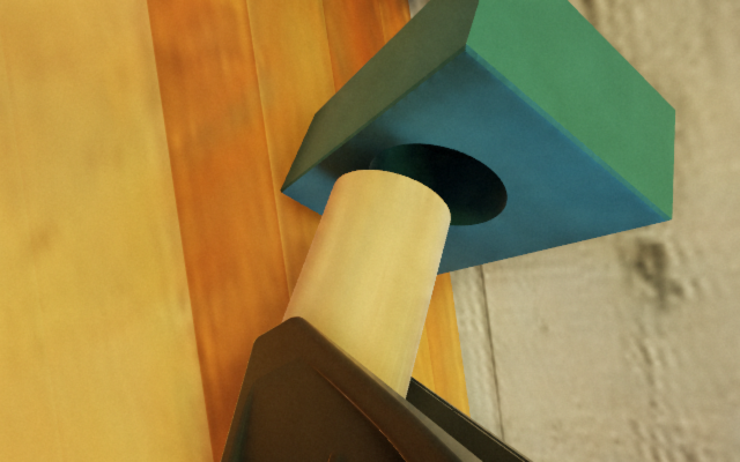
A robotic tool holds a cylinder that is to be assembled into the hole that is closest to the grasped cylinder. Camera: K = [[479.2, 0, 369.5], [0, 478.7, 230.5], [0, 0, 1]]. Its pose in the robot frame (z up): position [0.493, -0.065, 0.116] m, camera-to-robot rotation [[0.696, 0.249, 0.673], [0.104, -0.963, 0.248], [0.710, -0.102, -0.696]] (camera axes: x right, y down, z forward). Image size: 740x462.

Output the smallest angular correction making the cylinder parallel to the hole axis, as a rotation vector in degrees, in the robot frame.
[0, 0, -1]
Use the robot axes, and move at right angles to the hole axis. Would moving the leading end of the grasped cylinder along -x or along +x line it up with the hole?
+x
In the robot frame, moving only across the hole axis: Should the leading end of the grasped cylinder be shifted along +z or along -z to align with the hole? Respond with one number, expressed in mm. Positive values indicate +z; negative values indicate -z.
+7.9
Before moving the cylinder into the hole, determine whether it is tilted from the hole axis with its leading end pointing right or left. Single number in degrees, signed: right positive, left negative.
-1
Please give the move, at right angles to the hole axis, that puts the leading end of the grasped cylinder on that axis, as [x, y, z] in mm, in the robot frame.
[4.7, -1.3, 7.9]
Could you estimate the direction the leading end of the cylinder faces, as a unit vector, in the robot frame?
[0.26, 0.97, 0.01]
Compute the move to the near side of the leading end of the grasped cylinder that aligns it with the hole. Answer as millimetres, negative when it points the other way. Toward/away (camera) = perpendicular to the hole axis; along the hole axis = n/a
+2.3
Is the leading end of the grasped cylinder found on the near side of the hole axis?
no
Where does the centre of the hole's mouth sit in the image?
[435, 189]
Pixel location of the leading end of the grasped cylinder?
[391, 203]
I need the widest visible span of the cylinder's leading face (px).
121
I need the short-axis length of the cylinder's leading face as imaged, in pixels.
57
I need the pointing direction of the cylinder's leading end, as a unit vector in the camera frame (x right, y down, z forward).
[0.29, -0.87, 0.41]
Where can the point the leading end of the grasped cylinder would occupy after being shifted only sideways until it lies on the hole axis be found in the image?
[429, 210]
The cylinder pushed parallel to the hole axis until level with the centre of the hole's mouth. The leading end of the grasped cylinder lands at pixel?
[398, 183]
